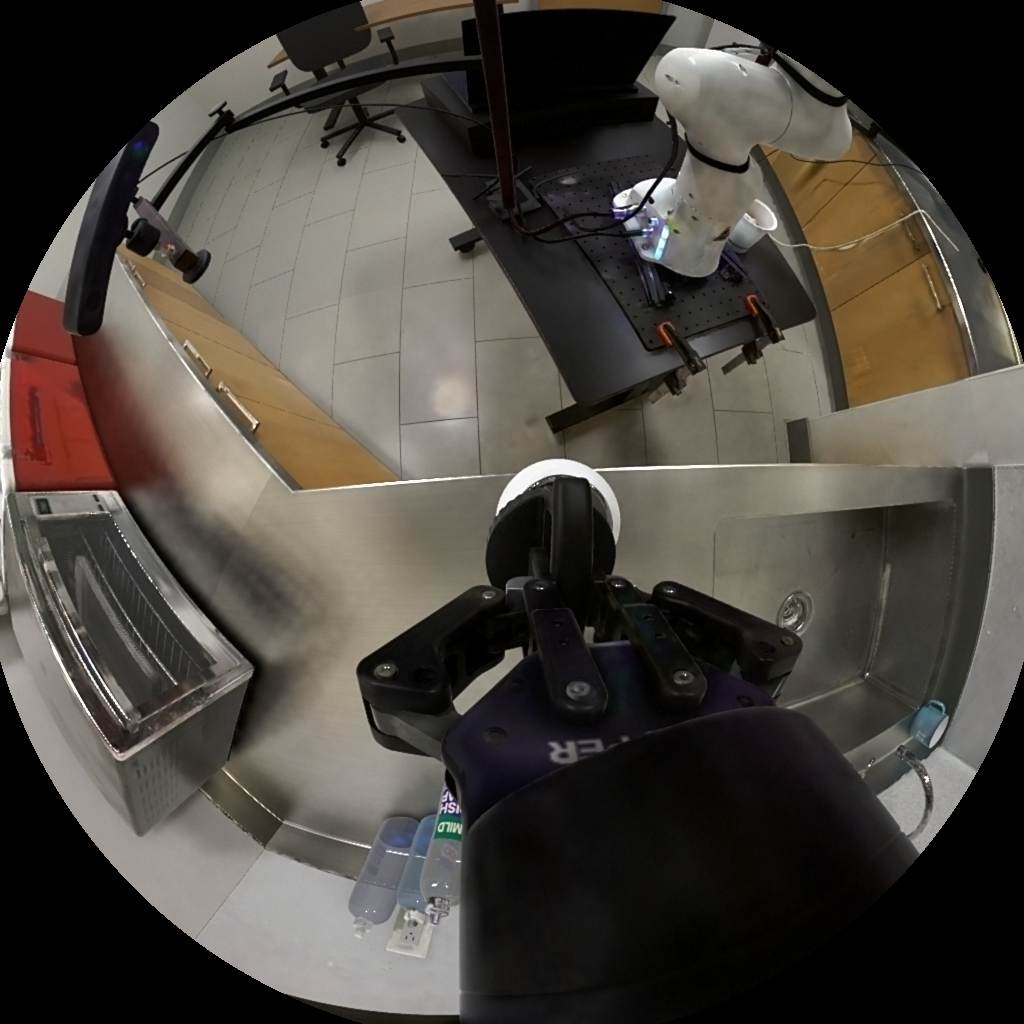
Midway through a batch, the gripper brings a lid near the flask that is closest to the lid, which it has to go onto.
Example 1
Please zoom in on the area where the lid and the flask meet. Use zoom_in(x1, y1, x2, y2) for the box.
zoom_in(430, 410, 700, 680)
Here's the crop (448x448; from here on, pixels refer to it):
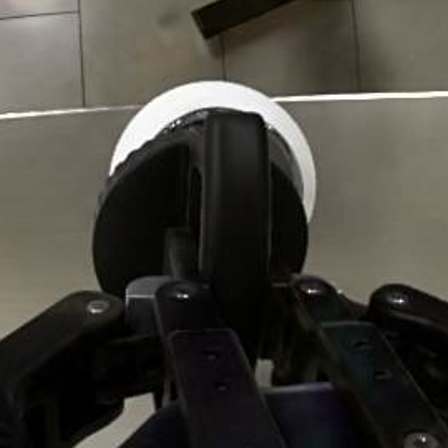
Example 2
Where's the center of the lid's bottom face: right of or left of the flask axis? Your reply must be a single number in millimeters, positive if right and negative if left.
-10.7
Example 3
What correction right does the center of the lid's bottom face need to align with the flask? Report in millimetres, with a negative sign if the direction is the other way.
10.7
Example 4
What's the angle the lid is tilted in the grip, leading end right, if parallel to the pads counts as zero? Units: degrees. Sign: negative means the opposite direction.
-1
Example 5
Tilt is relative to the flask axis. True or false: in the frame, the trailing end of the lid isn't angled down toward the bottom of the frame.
False
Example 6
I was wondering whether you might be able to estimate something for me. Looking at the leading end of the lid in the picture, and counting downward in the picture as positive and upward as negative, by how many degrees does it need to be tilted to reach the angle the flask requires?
+9°
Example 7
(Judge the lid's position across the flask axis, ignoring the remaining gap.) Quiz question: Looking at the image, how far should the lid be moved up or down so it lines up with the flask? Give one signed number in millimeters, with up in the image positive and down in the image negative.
+10.4 mm
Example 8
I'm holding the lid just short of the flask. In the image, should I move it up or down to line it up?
up
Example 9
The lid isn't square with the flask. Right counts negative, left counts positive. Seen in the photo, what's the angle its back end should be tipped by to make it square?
7°
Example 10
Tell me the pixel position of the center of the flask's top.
(220, 193)
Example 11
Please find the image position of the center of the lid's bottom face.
(193, 228)
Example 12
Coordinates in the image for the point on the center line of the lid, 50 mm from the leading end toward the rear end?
(224, 284)
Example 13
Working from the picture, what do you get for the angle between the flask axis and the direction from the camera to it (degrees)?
7 degrees
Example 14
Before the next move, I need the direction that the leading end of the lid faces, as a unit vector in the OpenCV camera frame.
[-0.07, -0.21, 0.98]
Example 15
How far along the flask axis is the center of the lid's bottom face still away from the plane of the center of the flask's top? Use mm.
Can't tell exactly from nearly end-on: about 1 to 25 mm. A look from the side would help.
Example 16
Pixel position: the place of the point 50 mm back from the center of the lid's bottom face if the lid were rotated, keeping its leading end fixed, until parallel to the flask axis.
(201, 255)
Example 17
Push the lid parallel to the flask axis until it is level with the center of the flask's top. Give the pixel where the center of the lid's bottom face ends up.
(191, 221)
